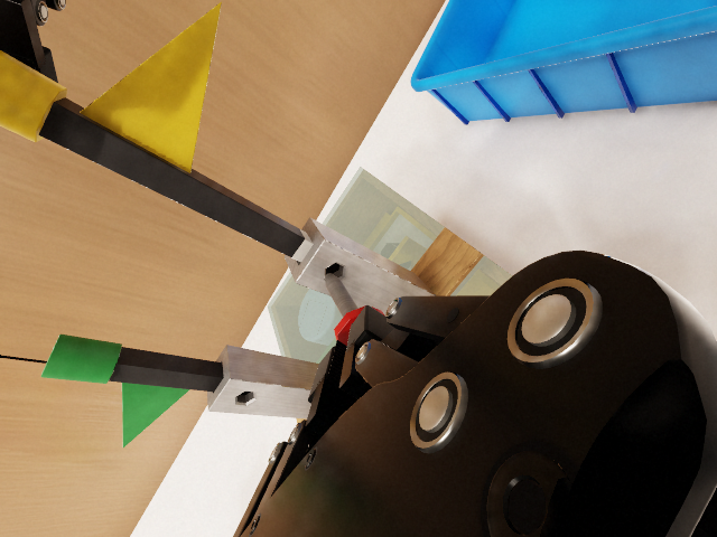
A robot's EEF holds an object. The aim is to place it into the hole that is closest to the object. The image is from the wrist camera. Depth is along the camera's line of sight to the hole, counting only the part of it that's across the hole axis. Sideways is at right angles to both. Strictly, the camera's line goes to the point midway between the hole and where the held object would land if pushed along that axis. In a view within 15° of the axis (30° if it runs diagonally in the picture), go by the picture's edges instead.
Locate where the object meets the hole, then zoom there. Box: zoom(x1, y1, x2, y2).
zoom(260, 220, 380, 340)
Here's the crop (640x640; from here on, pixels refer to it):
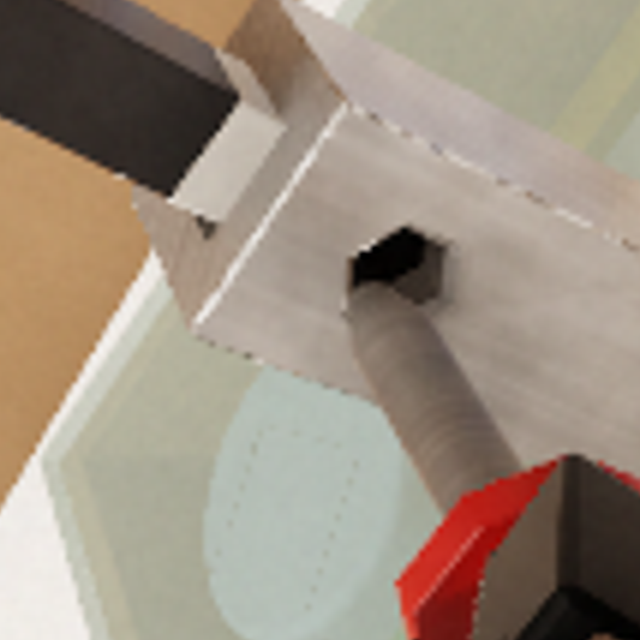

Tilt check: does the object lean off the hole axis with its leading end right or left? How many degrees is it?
0°

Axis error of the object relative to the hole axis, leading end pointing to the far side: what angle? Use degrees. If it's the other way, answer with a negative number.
-4

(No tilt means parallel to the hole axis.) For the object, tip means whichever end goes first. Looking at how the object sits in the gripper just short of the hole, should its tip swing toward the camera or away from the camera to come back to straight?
Its tip should swing 4° away from the camera.

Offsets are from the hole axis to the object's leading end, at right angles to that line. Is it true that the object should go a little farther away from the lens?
Yes

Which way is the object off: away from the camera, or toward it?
toward
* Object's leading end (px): (367,299)
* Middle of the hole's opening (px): (401,280)
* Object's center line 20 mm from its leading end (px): (480,486)
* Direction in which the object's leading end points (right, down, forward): [-0.41, -0.56, 0.72]
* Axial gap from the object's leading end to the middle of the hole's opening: 1.9 mm
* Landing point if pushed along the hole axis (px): (359,284)
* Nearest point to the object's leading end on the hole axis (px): (410,294)
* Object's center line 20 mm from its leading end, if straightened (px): (471,475)
